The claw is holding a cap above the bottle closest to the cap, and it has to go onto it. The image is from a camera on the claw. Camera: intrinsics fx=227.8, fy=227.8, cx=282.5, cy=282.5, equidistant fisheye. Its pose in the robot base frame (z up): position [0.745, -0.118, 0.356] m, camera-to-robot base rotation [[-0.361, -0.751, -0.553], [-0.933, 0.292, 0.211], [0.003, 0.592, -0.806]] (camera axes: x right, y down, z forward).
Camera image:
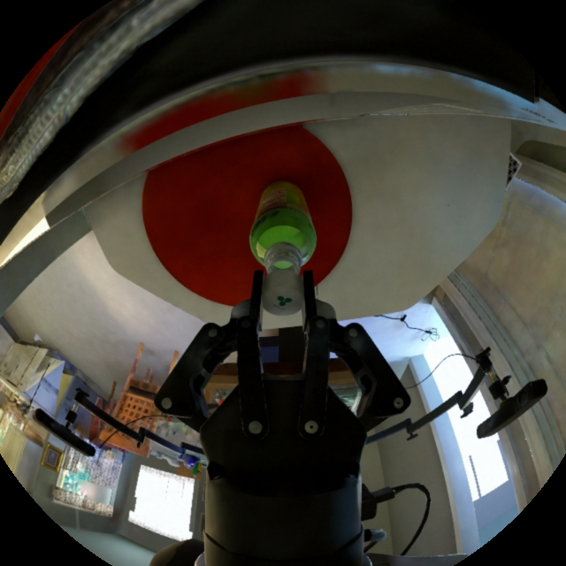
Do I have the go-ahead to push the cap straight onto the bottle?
Not yet. Swing the cap's back end 6° towards the camera, pivoting on its leading end. Then push it straight on.
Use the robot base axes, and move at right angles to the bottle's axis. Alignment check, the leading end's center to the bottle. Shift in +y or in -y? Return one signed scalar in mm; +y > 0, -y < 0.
0
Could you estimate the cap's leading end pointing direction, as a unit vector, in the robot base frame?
[0.10, -0.04, -0.99]
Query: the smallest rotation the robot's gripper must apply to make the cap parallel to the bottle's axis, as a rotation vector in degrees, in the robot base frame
[2, 6, 0]
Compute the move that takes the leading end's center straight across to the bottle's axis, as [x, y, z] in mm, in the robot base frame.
[-0.4, -0.3, 0.0]
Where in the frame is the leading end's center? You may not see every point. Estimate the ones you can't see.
(282, 285)
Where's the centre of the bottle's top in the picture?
(283, 272)
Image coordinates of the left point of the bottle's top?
(267, 272)
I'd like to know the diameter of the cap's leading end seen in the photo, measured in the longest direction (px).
42 px
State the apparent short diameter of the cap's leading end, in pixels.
31 px
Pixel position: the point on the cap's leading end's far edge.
(282, 299)
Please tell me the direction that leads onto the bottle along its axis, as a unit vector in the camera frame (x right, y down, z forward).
[0.00, -0.59, 0.81]
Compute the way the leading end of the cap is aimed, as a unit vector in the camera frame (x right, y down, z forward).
[-0.01, -0.67, 0.74]
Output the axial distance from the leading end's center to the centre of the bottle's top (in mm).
16 mm
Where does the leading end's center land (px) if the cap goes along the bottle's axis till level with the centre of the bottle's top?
(282, 272)
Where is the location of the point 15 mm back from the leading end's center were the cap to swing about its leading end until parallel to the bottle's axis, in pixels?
(282, 298)
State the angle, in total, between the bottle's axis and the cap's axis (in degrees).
6°
